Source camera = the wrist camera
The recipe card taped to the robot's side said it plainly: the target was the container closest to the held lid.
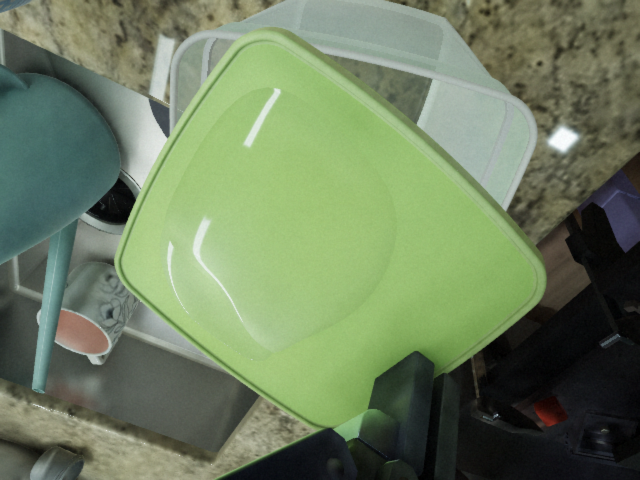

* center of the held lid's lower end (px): (304, 267)

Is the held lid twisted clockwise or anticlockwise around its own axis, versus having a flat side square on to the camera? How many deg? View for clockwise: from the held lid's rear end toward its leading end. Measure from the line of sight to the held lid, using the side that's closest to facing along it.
12 degrees clockwise
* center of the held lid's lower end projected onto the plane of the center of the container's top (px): (313, 235)
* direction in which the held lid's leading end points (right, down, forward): [0.26, -0.46, 0.85]
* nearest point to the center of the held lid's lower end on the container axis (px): (319, 250)

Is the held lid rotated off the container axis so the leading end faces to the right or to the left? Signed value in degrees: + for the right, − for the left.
8

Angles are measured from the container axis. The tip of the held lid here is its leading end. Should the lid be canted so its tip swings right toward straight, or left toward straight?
Left
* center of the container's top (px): (326, 219)
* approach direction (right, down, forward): [0.15, -0.64, 0.76]

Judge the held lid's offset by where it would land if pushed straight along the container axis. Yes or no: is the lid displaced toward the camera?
No
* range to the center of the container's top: 14.3 cm

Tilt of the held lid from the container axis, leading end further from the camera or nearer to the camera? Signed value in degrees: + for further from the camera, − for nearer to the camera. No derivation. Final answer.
10

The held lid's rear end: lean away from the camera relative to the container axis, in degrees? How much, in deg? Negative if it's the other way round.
-10

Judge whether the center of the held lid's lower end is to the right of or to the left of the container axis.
left
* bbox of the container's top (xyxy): [156, 8, 572, 348]
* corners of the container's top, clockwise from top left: (156, 8), (572, 100), (431, 348), (179, 290)
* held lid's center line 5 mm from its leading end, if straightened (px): (302, 278)
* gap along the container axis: 16.0 mm

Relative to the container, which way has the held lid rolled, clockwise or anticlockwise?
clockwise

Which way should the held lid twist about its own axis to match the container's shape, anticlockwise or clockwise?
anticlockwise
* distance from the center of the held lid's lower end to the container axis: 9.0 mm
